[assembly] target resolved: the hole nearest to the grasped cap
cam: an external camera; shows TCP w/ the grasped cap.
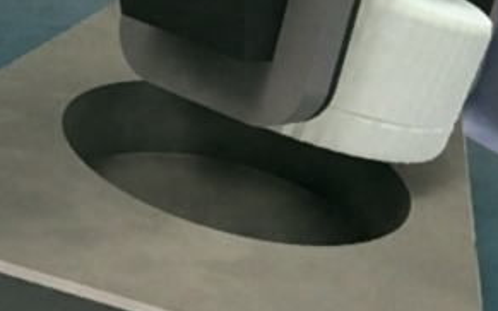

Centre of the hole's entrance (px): [245, 153]
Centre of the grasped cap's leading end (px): [293, 91]
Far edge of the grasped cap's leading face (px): [299, 58]
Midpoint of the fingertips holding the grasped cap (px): [334, 49]
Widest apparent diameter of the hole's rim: 359 px
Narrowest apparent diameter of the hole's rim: 139 px
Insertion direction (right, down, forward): [-0.31, 0.85, 0.44]
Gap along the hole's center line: 5.8 mm
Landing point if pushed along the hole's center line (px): [281, 132]
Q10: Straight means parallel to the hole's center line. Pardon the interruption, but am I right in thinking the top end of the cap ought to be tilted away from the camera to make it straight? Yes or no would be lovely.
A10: No
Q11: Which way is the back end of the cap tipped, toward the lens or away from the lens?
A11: Away from the lens
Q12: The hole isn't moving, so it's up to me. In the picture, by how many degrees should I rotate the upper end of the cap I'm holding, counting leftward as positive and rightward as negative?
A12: 3.7°
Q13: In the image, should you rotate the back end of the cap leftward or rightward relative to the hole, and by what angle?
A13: Leftward, 3.7°
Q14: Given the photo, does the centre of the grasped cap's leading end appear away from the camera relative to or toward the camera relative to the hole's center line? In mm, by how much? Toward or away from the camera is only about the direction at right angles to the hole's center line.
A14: 10.2 mm away
